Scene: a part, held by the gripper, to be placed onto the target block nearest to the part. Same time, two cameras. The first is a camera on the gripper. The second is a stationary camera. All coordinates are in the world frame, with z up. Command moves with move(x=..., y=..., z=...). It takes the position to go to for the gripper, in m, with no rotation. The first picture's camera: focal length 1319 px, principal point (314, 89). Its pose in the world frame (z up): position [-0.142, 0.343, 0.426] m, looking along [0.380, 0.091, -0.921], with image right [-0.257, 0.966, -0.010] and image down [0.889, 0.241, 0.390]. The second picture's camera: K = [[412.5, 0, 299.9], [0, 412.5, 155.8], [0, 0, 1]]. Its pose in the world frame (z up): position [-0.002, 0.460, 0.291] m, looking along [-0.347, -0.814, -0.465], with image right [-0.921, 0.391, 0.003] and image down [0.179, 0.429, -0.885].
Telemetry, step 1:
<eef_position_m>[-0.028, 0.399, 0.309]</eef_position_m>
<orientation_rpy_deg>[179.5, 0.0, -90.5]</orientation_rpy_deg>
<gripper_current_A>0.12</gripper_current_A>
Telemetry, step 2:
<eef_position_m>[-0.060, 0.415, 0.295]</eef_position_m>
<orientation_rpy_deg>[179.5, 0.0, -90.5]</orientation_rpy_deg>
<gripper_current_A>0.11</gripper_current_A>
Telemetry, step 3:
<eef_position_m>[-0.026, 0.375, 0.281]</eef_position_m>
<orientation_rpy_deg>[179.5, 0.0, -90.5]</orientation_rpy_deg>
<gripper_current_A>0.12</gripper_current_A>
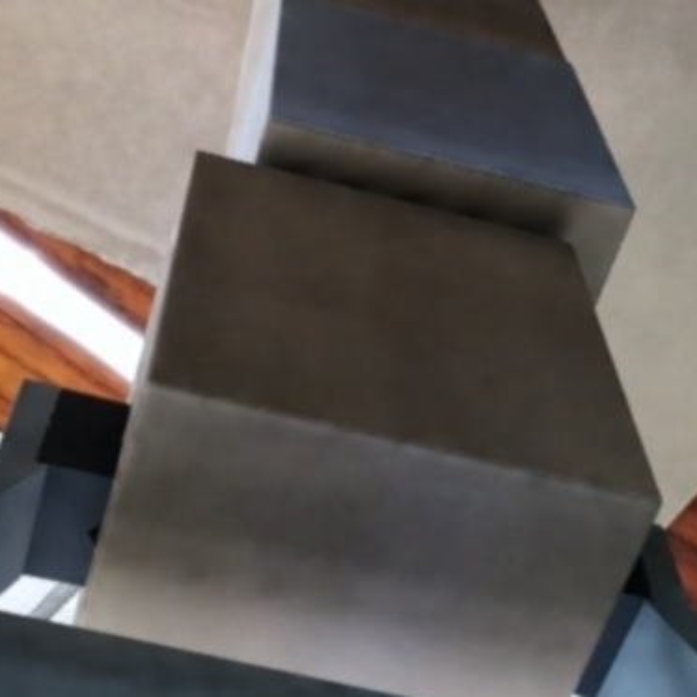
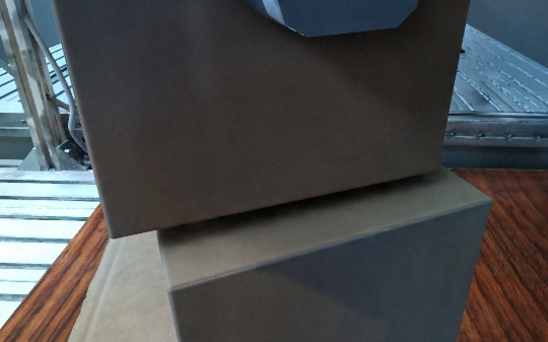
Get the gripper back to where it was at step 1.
move(x=-0.028, y=0.399, z=0.309)
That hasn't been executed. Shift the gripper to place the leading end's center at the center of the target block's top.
move(x=-0.032, y=0.384, z=0.278)
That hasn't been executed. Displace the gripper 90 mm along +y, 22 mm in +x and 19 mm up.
move(x=-0.004, y=0.465, z=0.300)
